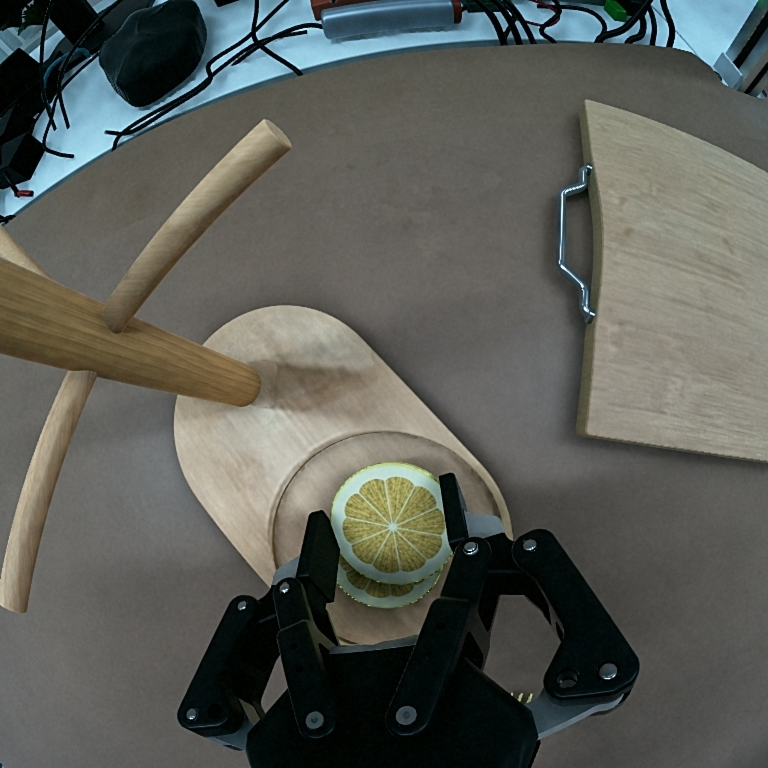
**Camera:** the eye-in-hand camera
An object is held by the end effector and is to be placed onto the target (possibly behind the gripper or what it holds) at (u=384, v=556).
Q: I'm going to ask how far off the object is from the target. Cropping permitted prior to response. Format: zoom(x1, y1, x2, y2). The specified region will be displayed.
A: zoom(240, 370, 590, 720)
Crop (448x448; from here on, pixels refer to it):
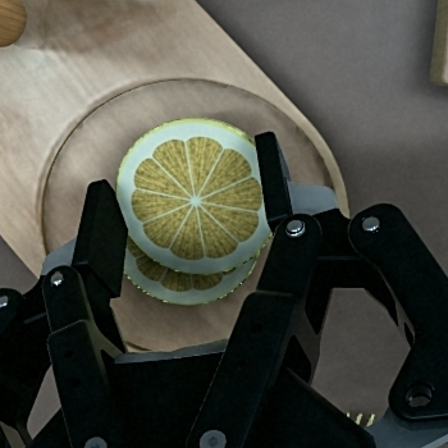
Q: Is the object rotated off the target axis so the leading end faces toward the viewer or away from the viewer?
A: Toward
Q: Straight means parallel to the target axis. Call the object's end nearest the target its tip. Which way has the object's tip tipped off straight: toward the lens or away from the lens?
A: Toward the lens, by 7.4°.
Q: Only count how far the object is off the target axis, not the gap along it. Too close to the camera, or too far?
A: Too close.
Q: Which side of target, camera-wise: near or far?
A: Near.
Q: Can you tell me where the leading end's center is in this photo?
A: [197, 197]
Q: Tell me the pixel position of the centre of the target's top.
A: [185, 238]
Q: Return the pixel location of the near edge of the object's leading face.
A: [224, 121]
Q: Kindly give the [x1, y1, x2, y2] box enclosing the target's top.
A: [111, 165, 260, 305]
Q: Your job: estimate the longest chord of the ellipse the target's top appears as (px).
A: 151 px
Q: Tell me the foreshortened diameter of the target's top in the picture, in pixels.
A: 139 px
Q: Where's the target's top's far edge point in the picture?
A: [160, 301]
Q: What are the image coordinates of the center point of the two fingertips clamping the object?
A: [187, 169]
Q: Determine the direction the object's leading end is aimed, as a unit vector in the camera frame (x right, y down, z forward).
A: [0.20, 0.02, 0.98]
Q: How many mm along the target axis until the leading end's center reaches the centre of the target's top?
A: 13 mm
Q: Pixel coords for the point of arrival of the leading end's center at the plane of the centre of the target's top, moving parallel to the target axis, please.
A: [200, 189]
